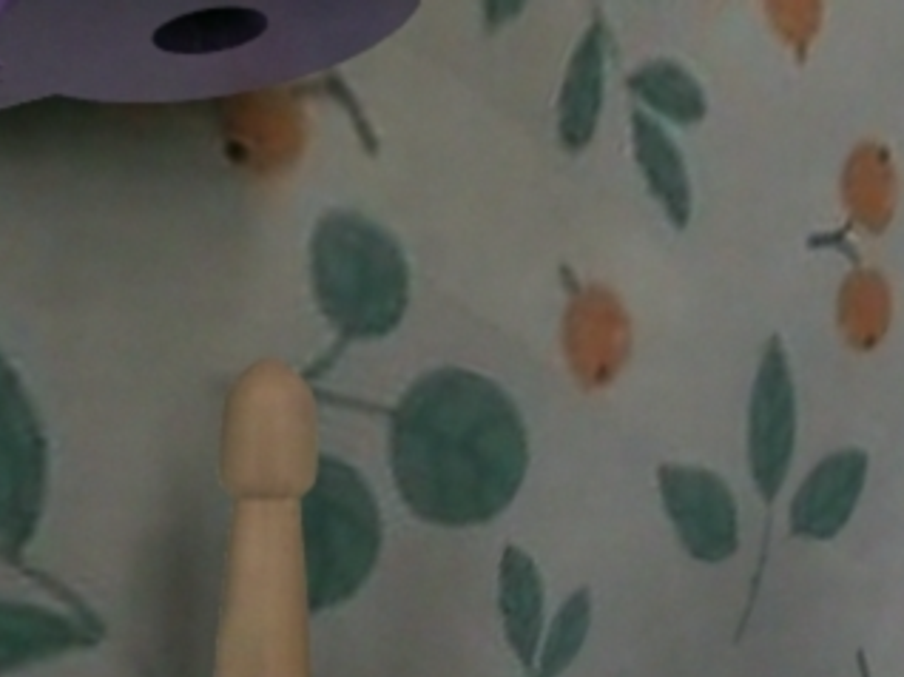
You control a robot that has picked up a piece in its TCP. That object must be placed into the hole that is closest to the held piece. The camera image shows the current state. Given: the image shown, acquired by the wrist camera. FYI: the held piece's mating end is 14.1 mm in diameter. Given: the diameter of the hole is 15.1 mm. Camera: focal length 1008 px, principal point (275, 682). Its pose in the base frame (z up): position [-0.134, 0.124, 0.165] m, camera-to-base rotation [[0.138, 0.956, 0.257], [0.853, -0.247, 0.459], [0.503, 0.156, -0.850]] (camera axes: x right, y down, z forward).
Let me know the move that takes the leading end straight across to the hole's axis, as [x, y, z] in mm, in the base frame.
[0.0, -1.3, -1.6]
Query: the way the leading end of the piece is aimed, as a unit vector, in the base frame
[-0.99, 0.13, 0.07]
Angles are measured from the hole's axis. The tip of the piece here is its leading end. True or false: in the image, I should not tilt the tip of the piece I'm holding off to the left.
False
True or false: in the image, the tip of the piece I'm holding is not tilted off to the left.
True
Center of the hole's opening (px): (210, 31)
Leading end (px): (269, 358)
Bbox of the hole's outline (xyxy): [152, 6, 268, 54]
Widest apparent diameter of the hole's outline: 117 px
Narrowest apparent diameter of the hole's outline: 44 px
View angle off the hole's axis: 72°
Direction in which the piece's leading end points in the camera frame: [0.01, -0.97, -0.26]
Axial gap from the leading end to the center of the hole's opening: 40.4 mm
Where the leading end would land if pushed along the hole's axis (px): (224, 27)
